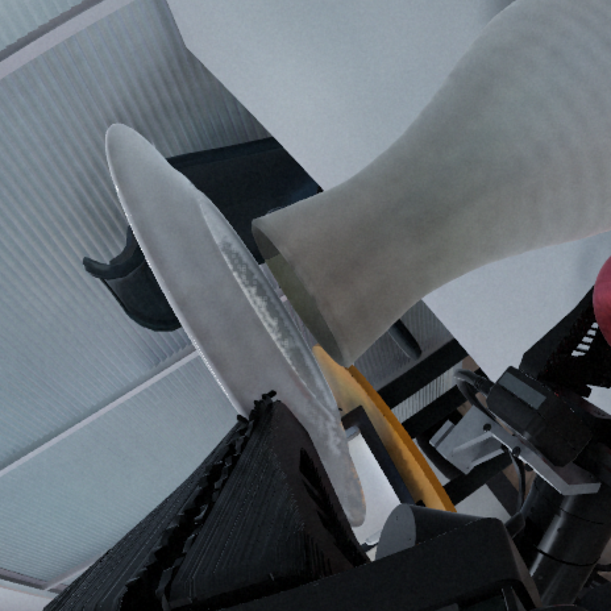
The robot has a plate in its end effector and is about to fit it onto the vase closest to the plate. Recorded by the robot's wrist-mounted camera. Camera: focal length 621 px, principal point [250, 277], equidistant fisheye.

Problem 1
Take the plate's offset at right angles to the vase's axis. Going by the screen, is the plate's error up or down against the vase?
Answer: The error is up on the screen.
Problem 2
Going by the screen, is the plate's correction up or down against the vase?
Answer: The correction is down on the screen.
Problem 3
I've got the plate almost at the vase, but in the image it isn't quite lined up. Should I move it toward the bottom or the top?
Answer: bottom
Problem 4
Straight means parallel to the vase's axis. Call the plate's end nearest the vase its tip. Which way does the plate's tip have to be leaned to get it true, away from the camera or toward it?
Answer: Away
